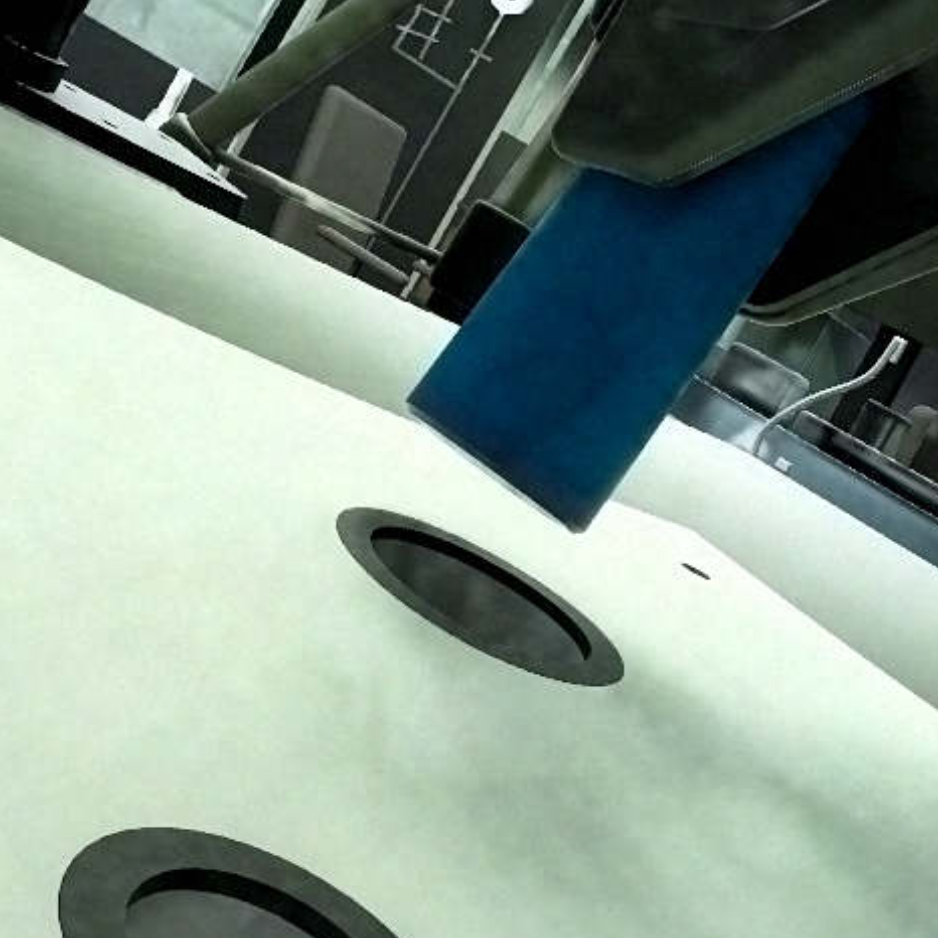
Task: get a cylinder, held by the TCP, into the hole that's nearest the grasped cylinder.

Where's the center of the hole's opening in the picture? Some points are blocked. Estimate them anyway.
(482, 592)
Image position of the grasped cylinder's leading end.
(489, 473)
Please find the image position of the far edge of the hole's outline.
(495, 564)
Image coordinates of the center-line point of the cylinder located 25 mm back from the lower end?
(686, 205)
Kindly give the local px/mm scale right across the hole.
14.6
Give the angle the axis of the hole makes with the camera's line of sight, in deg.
74°
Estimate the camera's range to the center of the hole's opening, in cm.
8.4 cm
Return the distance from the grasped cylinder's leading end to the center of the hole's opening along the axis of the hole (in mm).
7 mm
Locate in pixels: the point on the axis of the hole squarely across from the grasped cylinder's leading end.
(528, 511)
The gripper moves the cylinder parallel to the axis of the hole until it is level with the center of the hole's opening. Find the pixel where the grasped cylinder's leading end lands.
(446, 551)
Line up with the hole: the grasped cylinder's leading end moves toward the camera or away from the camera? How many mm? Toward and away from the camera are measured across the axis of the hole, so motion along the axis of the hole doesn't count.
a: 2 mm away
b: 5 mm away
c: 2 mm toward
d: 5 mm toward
d
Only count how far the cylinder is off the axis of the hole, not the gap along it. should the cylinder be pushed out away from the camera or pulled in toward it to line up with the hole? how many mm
pulled in toward the camera, 5 mm
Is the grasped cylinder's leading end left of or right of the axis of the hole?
left
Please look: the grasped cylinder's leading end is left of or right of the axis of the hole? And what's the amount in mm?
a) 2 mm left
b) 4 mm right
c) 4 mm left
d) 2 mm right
c
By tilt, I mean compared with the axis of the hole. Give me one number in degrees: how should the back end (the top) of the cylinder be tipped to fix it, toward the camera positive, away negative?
+13°
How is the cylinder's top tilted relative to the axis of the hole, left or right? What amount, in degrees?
right, 7°
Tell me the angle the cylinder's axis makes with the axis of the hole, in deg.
15°
